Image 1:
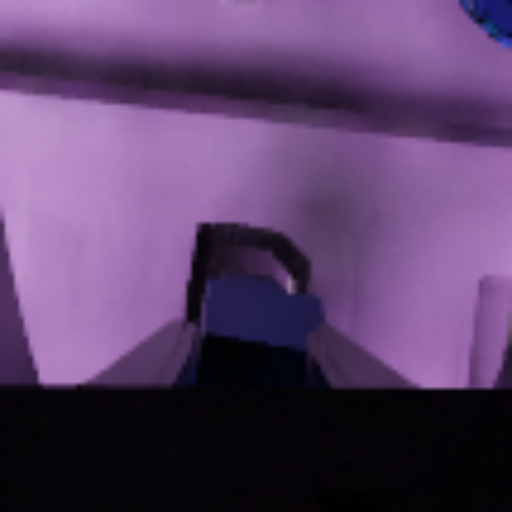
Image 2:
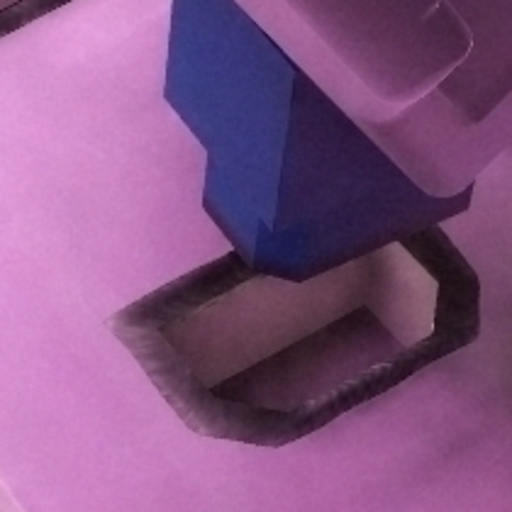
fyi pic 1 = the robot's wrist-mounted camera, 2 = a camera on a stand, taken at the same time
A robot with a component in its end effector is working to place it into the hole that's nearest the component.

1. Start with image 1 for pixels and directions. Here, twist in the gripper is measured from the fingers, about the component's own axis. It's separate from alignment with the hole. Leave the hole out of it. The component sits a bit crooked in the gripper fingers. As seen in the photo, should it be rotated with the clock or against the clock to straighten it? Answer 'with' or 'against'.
against
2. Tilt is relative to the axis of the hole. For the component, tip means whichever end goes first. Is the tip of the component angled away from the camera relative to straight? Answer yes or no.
yes
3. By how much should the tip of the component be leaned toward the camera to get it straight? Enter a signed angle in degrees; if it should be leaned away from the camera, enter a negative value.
2°
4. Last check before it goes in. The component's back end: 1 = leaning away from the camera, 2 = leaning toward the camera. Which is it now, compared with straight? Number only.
2
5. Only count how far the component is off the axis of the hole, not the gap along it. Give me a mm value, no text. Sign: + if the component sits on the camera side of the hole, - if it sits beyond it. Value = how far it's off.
2.0
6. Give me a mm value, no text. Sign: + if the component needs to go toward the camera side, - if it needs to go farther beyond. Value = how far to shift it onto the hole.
-2.0
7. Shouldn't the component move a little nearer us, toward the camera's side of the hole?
No
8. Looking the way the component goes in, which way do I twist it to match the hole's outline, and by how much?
Counterclockwise, 4°
